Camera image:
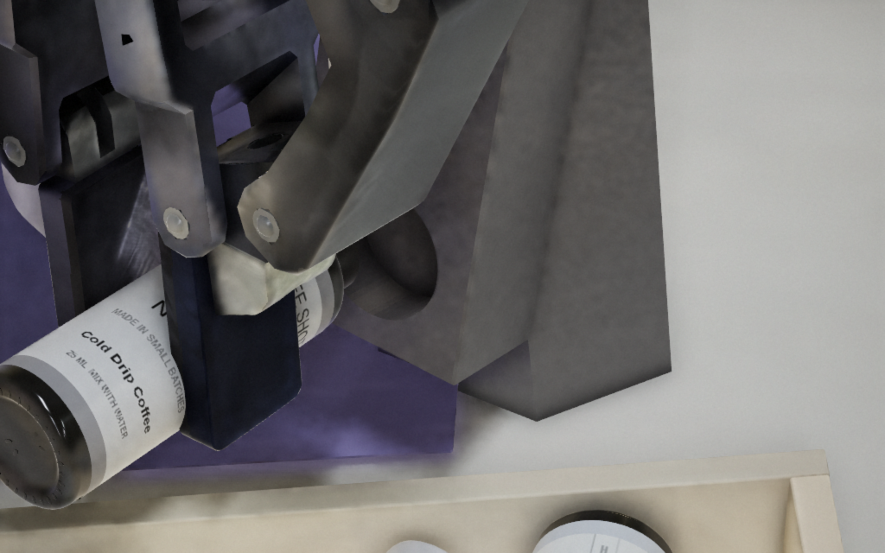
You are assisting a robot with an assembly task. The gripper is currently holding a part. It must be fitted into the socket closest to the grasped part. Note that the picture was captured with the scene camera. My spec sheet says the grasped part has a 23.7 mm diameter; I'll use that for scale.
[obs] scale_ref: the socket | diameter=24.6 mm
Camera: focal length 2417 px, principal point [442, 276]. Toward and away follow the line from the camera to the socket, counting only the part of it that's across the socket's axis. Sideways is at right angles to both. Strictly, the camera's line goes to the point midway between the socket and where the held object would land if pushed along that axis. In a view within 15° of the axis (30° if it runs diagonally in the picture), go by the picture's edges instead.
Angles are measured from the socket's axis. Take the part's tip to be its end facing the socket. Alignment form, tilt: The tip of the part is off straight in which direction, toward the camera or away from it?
The tip is off straight by 7.1° toward the camera.
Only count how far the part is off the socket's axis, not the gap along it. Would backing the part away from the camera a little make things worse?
Yes
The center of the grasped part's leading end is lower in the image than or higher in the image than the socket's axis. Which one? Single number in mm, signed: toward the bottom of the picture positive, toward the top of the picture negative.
-5.5
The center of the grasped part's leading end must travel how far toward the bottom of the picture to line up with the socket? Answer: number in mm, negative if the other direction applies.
5.5
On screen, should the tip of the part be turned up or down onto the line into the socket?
down
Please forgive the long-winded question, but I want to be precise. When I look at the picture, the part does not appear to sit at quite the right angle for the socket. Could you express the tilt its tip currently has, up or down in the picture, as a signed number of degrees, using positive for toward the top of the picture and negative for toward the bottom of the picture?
+4.6°
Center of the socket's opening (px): [379, 252]
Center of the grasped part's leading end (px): [322, 246]
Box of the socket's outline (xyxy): [323, 184, 437, 319]
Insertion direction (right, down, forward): [0.58, -0.33, 0.74]
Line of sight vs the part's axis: 51.5°
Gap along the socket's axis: 8.6 mm
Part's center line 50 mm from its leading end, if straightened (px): [120, 350]
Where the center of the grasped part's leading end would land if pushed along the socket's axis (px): [353, 230]
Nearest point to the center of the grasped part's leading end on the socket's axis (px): [348, 269]
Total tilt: 8.5°
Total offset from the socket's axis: 6.2 mm
